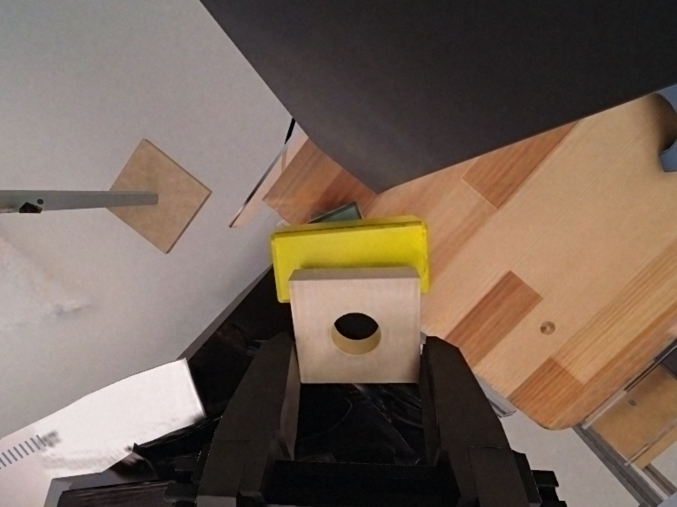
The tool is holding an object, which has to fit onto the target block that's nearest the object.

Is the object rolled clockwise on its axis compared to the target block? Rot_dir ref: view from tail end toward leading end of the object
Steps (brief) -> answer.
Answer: Across its leading end, its midline runs from (299, 320) to (416, 317)
Matched to the target block, that would run from (299, 321) to (416, 315)
So it's rolled about 2° clockwise
Answer: Yes
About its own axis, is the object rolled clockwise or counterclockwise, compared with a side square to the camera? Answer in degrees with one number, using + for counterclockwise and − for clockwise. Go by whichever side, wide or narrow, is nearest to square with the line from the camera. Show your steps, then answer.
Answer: Across its leading end, its midline runs from (299, 320) to (416, 317)
Square to the camera, that would run from (299, 315) to (416, 322)
So it's rolled about 5° counterclockwise
Answer: +5
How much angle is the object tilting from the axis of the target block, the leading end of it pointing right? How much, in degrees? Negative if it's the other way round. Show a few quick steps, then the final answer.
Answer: Leading end at (357, 318)
10 mm back along its center line: (356, 333)
If it were straight, that would be at (357, 329)
The difference has a component of 0.1 px left
At about 2.89 px/mm, that's 0.1 / 2.89 = 0.0 mm
Its tail end leans asin(0.0 / 10) = 0° that way
Answer: 0
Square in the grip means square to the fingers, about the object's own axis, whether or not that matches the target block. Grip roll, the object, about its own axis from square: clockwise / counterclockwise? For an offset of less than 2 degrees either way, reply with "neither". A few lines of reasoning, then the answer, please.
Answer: Across its leading end, its midline runs from (299, 320) to (416, 317)
Square in the fingers, that would run from (299, 318) to (416, 318)
So it's rolled about 1° counterclockwise
Answer: neither
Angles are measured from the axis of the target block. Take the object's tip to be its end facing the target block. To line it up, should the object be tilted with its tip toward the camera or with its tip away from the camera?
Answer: Tilt it 9° with its tip away from the camera.
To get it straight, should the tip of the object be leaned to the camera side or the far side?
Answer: Lean it 9° to the far side.
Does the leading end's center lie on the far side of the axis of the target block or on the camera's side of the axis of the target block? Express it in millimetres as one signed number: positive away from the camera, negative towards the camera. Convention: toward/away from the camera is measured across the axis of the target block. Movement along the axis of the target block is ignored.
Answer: +19.6
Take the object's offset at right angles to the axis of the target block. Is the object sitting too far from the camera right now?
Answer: Yes
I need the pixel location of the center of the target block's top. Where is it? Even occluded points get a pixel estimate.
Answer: (349, 263)
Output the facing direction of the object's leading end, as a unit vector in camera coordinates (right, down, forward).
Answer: [0.07, -0.34, 0.94]
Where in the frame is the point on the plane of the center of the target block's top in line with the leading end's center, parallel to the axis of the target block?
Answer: (357, 313)
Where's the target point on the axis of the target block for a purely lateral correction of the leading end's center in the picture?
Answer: (349, 267)
